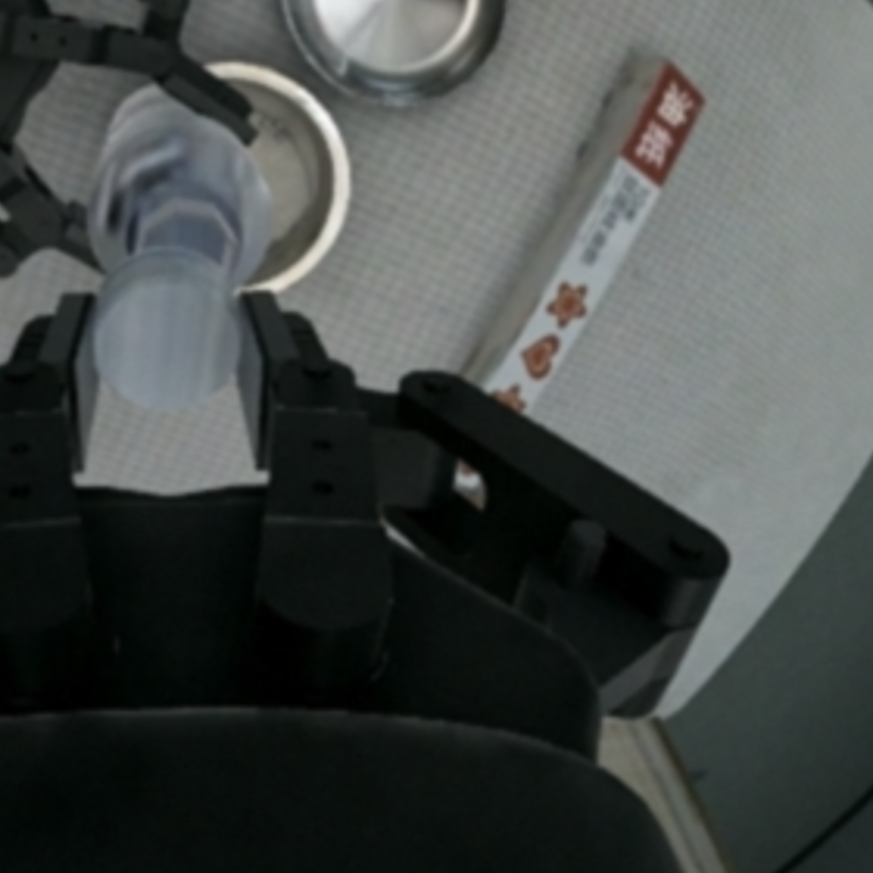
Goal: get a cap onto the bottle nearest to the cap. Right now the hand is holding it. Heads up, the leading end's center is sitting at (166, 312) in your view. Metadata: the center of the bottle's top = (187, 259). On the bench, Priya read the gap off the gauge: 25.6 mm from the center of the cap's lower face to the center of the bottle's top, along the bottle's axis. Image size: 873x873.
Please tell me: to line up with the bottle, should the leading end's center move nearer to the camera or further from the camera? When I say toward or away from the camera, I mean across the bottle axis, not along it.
Nearer
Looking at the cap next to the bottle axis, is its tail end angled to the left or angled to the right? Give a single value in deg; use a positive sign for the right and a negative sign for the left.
-1
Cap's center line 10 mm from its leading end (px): (167, 334)
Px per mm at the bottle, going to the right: 4.0
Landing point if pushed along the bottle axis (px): (164, 272)
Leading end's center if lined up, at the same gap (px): (193, 297)
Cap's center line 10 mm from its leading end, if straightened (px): (168, 331)
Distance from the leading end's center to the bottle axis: 7 mm
